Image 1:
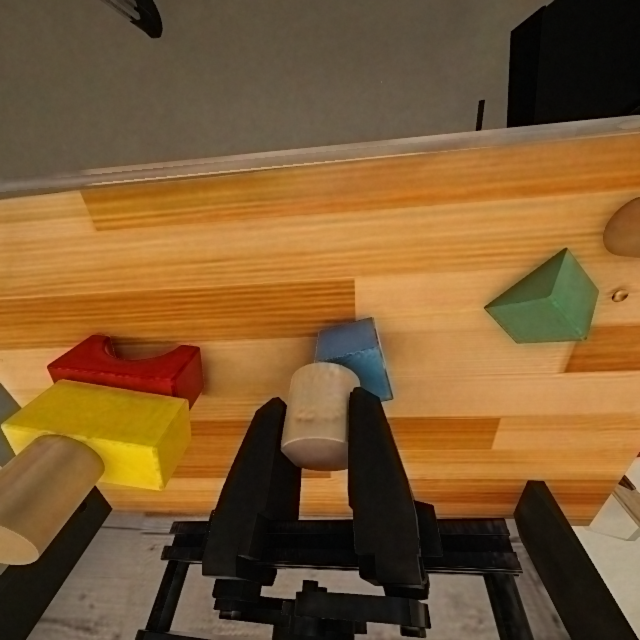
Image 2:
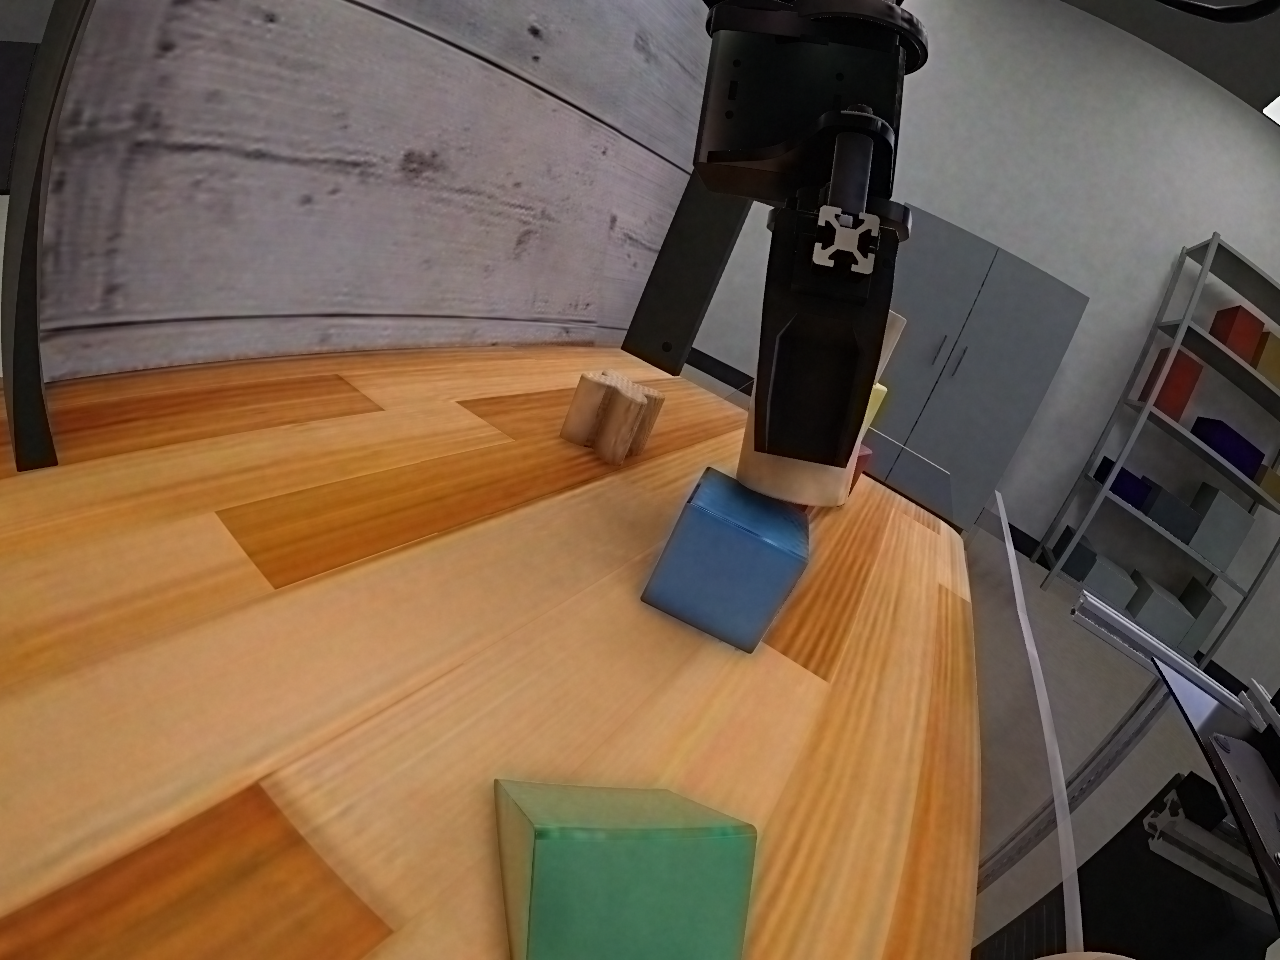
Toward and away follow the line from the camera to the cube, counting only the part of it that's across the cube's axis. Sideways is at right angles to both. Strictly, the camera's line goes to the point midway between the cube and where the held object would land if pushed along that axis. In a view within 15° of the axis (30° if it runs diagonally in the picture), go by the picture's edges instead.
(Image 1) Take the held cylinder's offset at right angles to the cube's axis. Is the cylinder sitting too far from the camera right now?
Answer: No

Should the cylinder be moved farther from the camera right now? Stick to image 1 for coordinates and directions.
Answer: Yes

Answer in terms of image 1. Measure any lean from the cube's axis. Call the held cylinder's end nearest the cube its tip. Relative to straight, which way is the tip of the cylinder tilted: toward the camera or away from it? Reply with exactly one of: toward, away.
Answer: toward

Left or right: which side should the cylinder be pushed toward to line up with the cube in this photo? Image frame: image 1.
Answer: right

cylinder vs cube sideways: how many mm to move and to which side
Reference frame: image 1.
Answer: 13 mm, right

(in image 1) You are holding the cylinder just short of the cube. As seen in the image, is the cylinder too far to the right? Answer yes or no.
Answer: No
